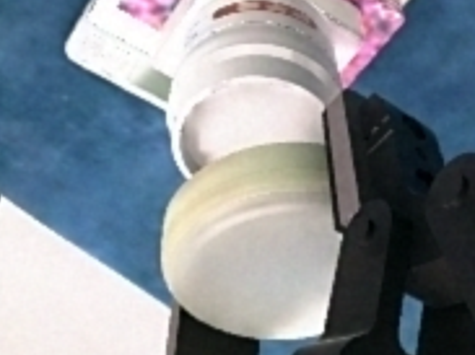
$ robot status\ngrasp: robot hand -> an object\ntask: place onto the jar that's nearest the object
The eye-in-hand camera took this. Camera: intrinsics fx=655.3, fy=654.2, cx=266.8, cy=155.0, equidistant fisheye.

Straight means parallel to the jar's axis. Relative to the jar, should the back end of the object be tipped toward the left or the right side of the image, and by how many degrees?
Toward the left side, 3 degrees
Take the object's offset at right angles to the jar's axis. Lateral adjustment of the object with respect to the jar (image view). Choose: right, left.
Left
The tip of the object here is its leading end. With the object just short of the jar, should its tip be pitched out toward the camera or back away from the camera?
Back away from the camera
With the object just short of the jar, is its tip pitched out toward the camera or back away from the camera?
Out toward the camera
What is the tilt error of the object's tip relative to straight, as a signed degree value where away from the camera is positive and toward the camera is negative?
-2°
